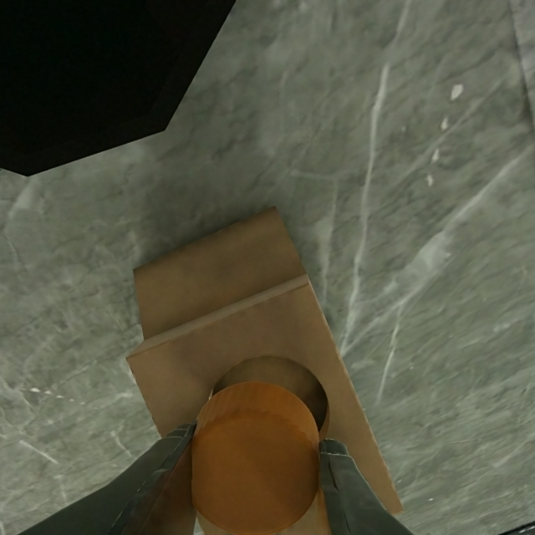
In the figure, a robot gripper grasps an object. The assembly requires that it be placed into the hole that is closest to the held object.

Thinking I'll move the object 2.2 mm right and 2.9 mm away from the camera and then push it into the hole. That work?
No. That move goes the wrong way. Swing the object's back end 5° towards the camera, pivoting on its leading end. Move the object 2.2 mm right and 2.9 mm towards the camera. Then slide it straight in.
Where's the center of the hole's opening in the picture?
(268, 414)
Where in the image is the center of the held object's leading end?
(255, 441)
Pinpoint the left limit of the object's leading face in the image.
(192, 433)
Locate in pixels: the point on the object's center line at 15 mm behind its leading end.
(251, 475)
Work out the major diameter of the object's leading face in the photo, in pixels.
126 px
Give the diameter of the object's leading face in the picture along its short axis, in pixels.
117 px
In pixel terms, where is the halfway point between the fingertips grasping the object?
(254, 419)
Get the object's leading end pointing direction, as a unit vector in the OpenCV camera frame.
[0.04, -0.18, 0.98]
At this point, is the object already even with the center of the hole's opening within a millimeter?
no
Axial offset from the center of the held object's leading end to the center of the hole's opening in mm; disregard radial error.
10.4 mm
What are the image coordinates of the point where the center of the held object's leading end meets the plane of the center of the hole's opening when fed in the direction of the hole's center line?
(257, 425)
